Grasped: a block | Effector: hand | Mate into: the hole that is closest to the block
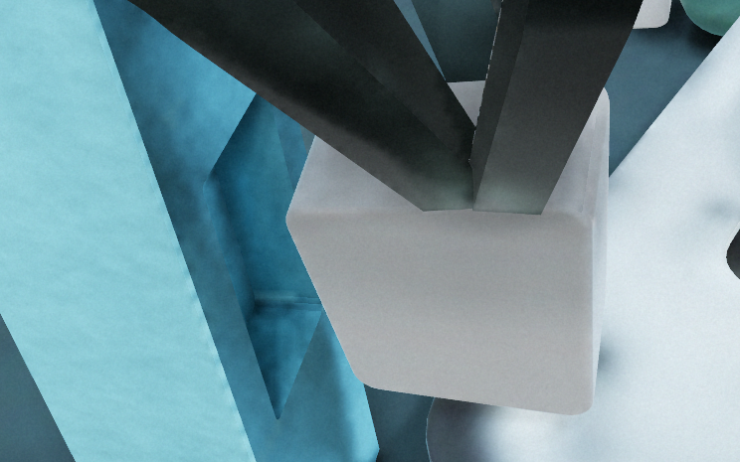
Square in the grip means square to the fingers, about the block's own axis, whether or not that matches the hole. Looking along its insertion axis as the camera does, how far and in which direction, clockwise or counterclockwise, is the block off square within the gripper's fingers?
It's 9° counterclockwise off square in the fingers.
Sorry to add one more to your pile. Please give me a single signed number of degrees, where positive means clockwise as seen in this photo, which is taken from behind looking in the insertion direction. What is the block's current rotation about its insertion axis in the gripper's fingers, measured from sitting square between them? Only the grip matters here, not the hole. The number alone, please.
-9
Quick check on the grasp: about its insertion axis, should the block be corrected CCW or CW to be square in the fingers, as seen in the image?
CW
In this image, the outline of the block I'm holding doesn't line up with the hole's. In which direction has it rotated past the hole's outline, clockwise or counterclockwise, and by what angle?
Counterclockwise, 10°.
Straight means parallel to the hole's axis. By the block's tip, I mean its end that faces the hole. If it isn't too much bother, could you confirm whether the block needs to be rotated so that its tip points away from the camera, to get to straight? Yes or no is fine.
No
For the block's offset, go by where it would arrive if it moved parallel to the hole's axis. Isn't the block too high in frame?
Yes
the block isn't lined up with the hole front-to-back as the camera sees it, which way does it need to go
back, away from the camera
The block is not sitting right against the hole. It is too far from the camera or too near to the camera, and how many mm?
Too near to the camera, by 1.3 mm.
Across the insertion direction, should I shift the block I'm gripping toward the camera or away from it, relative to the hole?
I should shift it away from the camera.
